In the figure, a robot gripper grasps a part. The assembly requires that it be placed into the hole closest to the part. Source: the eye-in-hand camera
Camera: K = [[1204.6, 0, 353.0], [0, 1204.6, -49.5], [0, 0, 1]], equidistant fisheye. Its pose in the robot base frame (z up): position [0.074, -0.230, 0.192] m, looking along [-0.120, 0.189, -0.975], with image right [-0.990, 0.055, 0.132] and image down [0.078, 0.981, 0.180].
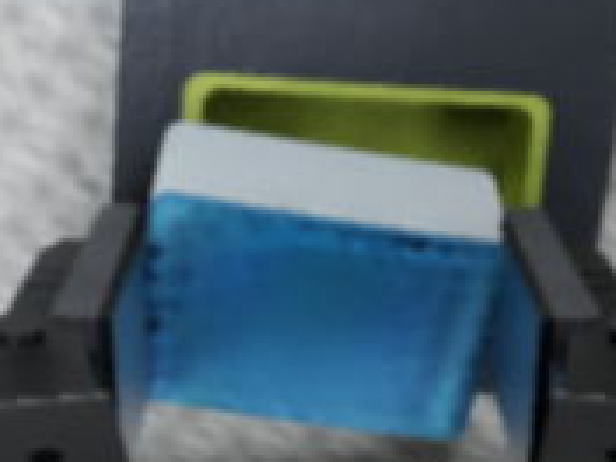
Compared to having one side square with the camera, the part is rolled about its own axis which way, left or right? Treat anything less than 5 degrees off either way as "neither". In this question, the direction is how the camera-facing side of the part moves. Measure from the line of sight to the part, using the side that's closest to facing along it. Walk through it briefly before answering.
Across its leading end, its midline runs from [154, 216] to [474, 265]
Square to the camera, that would run from [153, 242] to [479, 240]
So it's rolled about 11° right
So: Right

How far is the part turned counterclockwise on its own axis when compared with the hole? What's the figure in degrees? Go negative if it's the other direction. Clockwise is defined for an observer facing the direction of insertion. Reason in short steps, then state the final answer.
Across its leading end, its midline runs from [154, 216] to [474, 265]
Matched to the hole, that would run from [153, 227] to [477, 255]
So it's rolled about 5° clockwise
So: -5

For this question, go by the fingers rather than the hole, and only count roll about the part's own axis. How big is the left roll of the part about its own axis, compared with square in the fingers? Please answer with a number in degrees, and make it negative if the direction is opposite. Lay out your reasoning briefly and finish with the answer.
Across its leading end, its midline runs from [154, 216] to [474, 265]
Square in the fingers, that would run from [153, 240] to [479, 242]
So it's rolled about 10° right
So: -10

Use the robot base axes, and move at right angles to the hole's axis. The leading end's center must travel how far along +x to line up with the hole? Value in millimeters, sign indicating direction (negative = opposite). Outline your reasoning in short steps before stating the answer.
Move right ≈ 7.4 mm, along [-0.98, -0.21, 0.00]
Move to the far side ≈ 1.3 mm, along [-0.21, 0.98, 0.00]
x: 7.4 × -0.98 + 1.3 × -0.21 = -7.5 mm
So: -7.5

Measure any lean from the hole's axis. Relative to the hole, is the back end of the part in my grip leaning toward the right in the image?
No

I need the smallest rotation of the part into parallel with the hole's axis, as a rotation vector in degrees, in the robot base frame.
[10, -6, 0]

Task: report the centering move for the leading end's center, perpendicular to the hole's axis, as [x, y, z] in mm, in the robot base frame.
[-7.6, -0.3, 0.0]

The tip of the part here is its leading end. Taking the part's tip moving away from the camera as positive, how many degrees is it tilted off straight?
-8°

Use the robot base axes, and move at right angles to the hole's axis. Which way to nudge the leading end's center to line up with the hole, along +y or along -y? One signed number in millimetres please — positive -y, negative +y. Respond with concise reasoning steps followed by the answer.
Move right ≈ 7.4 mm, along [-0.98, -0.21, 0.00]
Move to the far side ≈ 1.3 mm, along [-0.21, 0.98, 0.00]
y: 7.4 × -0.21 + 1.3 × 0.98 = -0.3 mm
So: +0.3
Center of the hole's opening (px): [363, 214]
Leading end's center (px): [316, 243]
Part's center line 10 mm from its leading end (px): [317, 286]
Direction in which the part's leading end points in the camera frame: [-0.03, -0.35, 0.94]
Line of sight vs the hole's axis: 24 degrees
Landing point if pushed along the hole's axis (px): [311, 221]
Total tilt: 12 degrees
